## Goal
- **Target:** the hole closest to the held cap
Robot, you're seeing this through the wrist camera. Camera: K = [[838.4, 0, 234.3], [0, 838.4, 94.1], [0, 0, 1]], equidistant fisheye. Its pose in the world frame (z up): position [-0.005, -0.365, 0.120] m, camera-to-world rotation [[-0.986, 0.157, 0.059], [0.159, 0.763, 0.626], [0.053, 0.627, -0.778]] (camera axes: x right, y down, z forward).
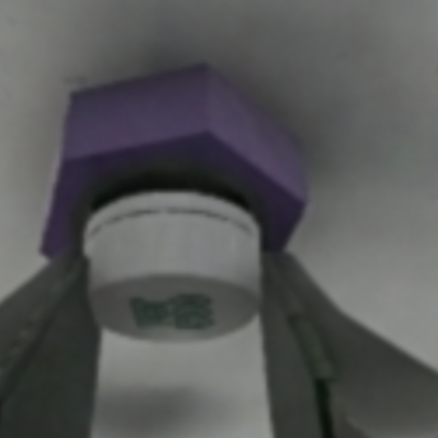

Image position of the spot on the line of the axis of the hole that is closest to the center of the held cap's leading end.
(170,249)
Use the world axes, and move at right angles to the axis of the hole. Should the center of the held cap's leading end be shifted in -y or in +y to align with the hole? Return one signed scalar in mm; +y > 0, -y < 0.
3.1
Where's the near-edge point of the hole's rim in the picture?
(170,170)
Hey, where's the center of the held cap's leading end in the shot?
(172,236)
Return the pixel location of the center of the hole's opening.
(170,231)
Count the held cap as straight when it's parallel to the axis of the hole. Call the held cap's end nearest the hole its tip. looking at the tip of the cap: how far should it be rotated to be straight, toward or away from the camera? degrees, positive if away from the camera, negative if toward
+13°
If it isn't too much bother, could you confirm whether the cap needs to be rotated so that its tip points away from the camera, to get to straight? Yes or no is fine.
Yes
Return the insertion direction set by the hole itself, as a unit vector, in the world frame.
[0.00, 0.00, -1.00]
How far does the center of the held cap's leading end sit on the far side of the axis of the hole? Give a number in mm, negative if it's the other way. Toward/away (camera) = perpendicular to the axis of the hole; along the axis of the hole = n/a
-3.3
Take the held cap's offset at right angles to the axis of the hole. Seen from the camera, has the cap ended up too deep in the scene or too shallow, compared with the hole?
Too shallow
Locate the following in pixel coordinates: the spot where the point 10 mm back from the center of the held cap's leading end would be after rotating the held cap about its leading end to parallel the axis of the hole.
(172,281)
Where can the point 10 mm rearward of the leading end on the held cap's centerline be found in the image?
(172,288)
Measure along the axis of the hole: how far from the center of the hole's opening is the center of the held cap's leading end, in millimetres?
4.1 mm
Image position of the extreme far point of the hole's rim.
(170,284)
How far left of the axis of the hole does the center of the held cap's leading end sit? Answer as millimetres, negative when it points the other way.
-0.4
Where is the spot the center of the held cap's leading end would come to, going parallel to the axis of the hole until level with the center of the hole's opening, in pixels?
(172,219)
